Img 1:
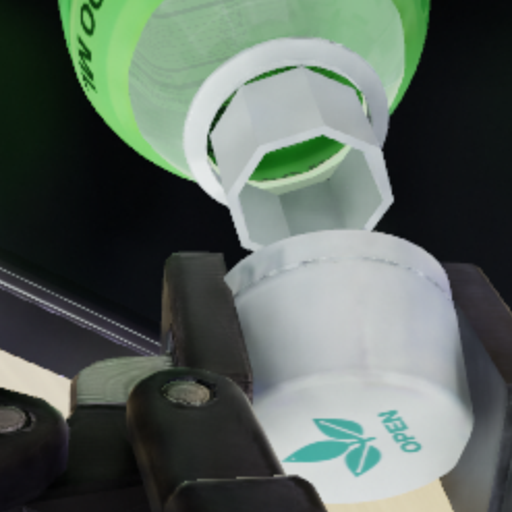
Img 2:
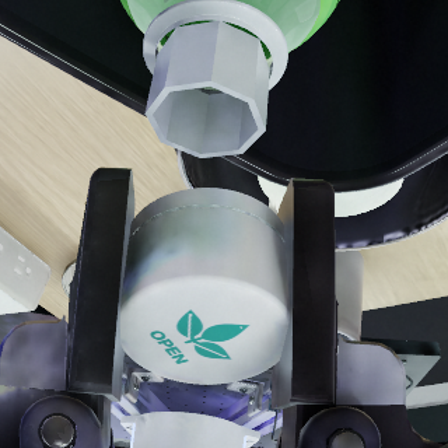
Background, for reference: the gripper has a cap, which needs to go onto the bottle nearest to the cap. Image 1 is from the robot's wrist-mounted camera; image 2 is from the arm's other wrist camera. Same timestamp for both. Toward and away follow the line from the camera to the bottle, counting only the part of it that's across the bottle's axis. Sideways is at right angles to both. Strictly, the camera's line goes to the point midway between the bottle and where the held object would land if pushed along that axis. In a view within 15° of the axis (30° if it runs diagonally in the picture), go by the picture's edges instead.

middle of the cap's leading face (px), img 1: [328, 303]
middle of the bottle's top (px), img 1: [309, 199]
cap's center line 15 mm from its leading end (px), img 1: [340, 404]
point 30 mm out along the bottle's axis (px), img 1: [355, 333]
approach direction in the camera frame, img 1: [-0.04, -0.61, 0.79]
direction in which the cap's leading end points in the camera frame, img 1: [0.03, -0.78, 0.62]
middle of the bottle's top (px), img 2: [205, 121]
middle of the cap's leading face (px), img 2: [207, 246]
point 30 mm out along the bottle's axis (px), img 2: [187, 251]
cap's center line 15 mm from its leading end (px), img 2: [205, 310]
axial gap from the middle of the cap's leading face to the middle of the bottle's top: 27.2 mm
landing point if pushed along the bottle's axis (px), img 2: [220, 131]
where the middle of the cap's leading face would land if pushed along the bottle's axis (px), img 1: [289, 184]

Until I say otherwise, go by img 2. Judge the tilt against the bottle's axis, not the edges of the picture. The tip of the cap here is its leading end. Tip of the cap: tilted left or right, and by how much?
Left by 4°

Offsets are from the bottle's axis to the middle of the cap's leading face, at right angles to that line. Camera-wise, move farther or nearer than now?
Nearer

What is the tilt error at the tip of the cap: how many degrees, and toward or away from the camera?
14° away from the camera

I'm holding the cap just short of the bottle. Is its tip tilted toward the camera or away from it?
Away from the camera.

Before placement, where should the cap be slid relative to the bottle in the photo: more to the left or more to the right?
It should be slid more to the left.

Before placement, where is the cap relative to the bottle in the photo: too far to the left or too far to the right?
It's too far to the right.

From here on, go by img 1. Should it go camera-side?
No.

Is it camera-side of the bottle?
Yes.
